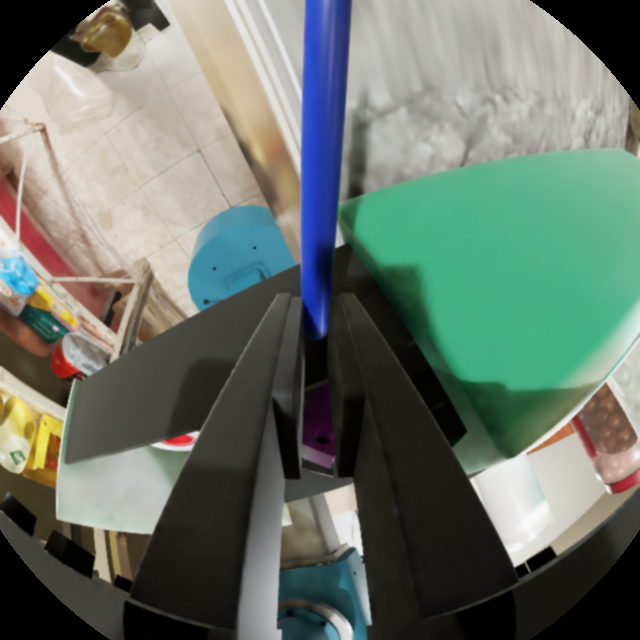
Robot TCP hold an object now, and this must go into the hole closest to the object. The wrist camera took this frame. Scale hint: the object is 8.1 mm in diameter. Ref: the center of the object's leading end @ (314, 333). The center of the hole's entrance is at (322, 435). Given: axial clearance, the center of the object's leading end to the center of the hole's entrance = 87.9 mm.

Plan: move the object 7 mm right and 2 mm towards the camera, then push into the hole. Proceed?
Yes. It's already straight, so go ahead.
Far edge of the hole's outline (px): (323, 427)
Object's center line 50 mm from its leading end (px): (321, 165)
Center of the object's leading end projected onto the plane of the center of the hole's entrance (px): (311, 431)
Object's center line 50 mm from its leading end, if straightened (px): (321, 166)
